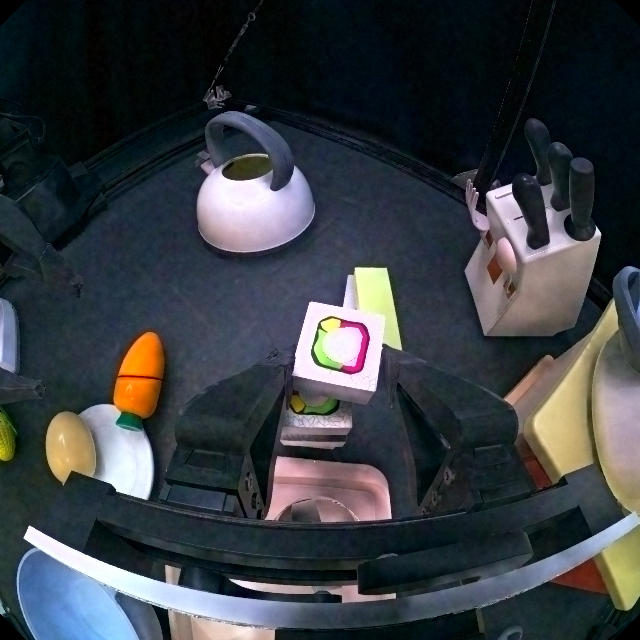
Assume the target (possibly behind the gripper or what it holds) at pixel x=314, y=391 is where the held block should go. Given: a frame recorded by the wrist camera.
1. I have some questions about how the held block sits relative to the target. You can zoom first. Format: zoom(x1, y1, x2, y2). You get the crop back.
zoom(230, 240, 460, 470)
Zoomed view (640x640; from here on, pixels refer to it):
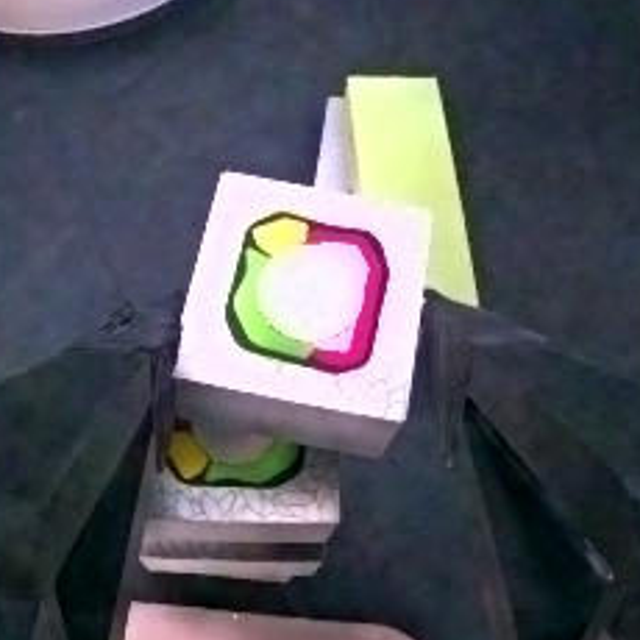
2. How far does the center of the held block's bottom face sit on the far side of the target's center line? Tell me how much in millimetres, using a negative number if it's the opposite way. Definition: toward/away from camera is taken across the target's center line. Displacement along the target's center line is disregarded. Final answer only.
+15.3
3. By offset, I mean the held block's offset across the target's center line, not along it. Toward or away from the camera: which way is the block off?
Away from the camera
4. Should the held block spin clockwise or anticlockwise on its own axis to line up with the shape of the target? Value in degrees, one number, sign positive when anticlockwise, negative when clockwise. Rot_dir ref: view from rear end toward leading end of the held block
+11
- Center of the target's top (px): [235, 422]
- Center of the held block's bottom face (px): [297, 343]
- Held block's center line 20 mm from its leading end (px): [306, 297]
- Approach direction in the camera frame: [-0.02, 0.51, 0.86]
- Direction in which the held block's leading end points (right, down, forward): [-0.02, 0.50, 0.87]
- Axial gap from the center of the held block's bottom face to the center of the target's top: 3.7 mm
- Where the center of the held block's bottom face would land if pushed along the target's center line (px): [296, 350]
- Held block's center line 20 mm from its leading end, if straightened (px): [306, 295]
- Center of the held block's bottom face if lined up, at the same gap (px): [235, 416]
